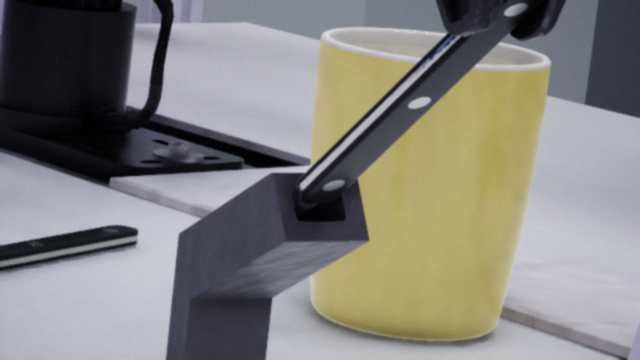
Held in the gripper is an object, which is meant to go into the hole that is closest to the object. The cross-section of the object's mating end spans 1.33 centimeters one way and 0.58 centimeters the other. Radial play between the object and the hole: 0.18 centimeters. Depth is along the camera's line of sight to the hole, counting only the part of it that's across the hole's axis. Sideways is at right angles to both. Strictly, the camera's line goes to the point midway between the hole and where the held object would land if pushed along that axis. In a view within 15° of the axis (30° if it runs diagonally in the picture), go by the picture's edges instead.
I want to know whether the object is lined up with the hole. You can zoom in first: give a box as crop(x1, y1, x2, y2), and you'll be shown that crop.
crop(230, 110, 400, 280)
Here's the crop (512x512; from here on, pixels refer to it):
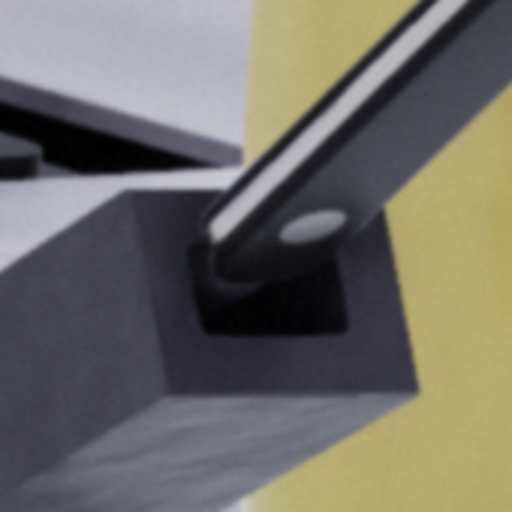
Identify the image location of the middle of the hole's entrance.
x=268, y=289
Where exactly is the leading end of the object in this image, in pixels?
x=239, y=262
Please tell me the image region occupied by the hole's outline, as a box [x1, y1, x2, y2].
[183, 242, 351, 336]
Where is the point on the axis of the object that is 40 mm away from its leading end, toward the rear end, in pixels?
x=454, y=53
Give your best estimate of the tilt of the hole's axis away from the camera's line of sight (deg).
38 deg
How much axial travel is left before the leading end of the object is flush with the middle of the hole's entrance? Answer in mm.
0.5 mm
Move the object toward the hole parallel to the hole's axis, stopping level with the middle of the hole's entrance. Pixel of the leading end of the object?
x=236, y=264
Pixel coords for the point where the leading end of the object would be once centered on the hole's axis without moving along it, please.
x=270, y=287
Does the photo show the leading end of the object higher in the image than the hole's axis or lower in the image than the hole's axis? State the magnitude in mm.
Higher, 3.6 mm
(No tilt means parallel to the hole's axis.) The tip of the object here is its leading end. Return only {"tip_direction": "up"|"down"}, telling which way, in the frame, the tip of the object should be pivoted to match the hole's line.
{"tip_direction": "up"}
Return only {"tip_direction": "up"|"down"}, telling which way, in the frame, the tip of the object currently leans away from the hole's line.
{"tip_direction": "down"}
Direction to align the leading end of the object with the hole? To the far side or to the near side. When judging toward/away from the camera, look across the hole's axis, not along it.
Far side
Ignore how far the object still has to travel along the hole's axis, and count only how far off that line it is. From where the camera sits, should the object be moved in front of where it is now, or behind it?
behind
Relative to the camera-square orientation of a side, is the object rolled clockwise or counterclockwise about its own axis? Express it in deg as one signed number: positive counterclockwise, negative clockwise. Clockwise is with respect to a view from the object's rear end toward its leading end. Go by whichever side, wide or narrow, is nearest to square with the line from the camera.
-33
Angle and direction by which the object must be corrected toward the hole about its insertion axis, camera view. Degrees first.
2° clockwise
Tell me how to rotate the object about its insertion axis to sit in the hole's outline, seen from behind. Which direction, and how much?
Clockwise, 2 degrees
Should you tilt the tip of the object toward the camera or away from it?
away
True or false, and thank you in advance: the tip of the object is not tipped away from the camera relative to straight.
True
